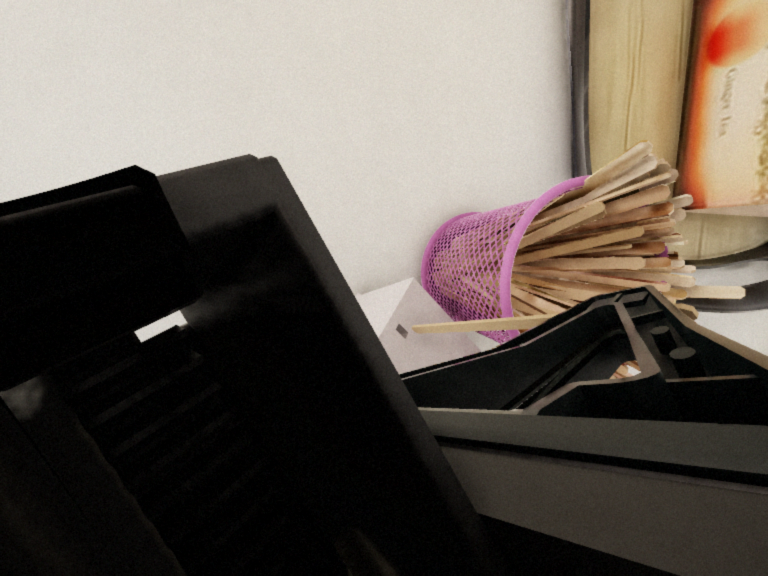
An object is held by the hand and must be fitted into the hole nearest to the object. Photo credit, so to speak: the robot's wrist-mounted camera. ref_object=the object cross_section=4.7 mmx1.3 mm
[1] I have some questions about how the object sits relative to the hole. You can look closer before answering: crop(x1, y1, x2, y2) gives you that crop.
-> crop(360, 280, 470, 390)
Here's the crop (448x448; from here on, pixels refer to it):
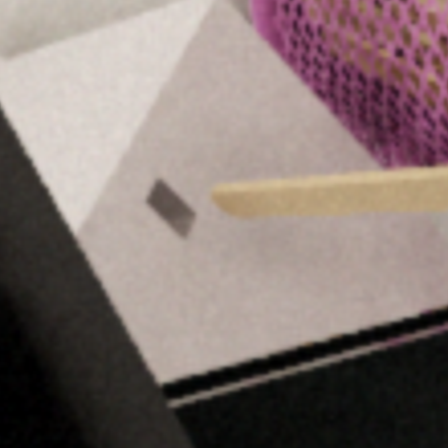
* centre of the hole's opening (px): [171, 208]
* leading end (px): [220, 201]
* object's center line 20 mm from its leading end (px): [322, 195]
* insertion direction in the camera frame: [-0.60, 0.20, 0.77]
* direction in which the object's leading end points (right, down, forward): [-0.46, 0.13, 0.88]
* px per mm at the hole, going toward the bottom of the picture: 8.6
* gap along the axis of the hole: 6 mm
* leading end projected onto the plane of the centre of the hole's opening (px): [188, 207]

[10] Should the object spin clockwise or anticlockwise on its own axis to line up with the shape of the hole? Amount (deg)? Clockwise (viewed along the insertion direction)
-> Can't tell exactly from this view: probably between 29° clockwise and 3° anticlockwise. I'd look again from closer, or from another side.

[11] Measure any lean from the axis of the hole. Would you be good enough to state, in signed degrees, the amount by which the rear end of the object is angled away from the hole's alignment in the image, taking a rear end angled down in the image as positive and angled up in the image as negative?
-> +3°

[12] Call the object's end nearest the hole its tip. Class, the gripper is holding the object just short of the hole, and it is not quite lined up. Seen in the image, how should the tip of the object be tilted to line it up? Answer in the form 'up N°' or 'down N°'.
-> down 3°

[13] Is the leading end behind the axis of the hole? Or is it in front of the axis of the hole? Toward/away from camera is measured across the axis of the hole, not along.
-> behind

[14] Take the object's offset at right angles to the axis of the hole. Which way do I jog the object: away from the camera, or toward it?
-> toward

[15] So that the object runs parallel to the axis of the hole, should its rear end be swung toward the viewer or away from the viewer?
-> away
